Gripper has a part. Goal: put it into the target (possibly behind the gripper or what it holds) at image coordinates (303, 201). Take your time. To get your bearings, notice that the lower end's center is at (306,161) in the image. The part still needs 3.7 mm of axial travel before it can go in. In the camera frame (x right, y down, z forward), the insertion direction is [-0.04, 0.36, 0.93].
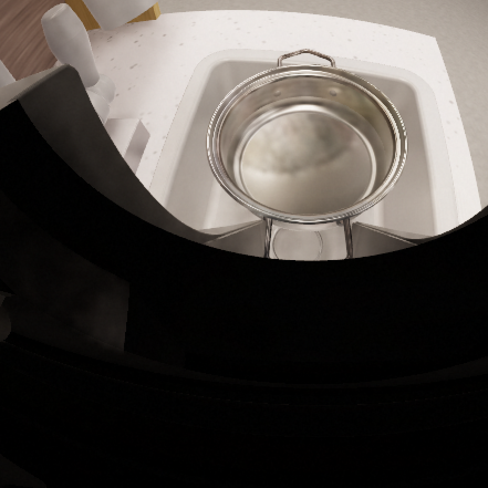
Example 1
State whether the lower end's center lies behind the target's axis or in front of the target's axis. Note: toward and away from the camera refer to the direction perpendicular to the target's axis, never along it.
behind

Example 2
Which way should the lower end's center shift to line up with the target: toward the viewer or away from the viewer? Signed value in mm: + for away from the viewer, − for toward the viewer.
-23.6

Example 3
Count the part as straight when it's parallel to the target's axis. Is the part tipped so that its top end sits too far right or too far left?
left

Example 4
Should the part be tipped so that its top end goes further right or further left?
right

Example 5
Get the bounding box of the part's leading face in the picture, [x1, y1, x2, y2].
[234, 109, 377, 229]

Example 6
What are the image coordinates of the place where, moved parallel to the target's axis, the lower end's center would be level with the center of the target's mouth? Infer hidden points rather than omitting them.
(305,165)

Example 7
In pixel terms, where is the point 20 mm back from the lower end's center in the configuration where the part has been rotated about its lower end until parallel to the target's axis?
(309,140)
